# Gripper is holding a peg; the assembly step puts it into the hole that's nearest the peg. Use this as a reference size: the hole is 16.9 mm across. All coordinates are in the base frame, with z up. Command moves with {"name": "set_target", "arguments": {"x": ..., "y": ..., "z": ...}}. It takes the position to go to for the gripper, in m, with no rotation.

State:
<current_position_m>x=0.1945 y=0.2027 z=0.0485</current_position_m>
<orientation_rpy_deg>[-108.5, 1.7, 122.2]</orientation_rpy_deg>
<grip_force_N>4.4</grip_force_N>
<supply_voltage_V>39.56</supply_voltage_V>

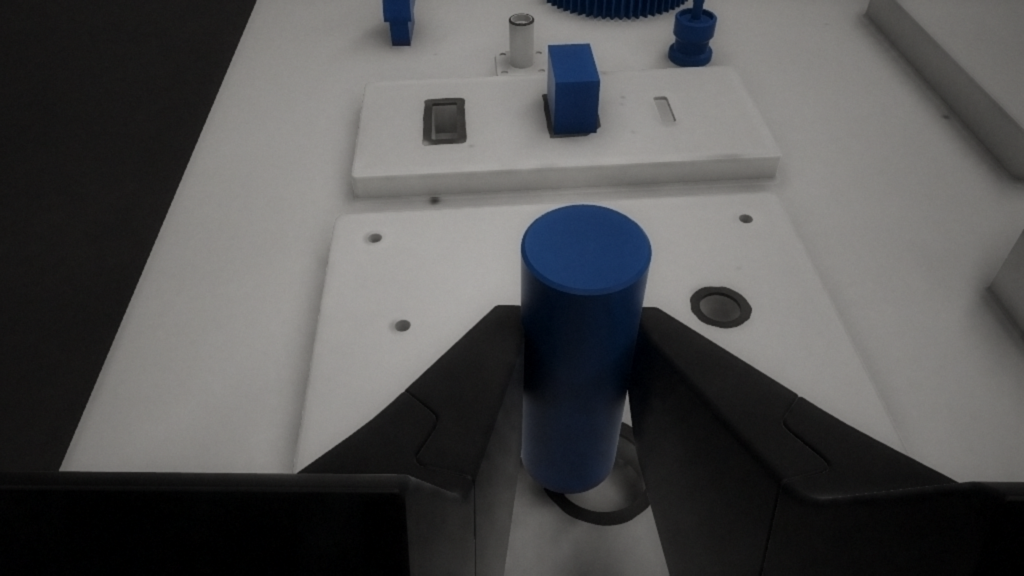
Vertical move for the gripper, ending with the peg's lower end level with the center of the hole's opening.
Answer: {"name": "set_target", "arguments": {"x": 0.1945, "y": 0.2027, "z": 0.0418}}
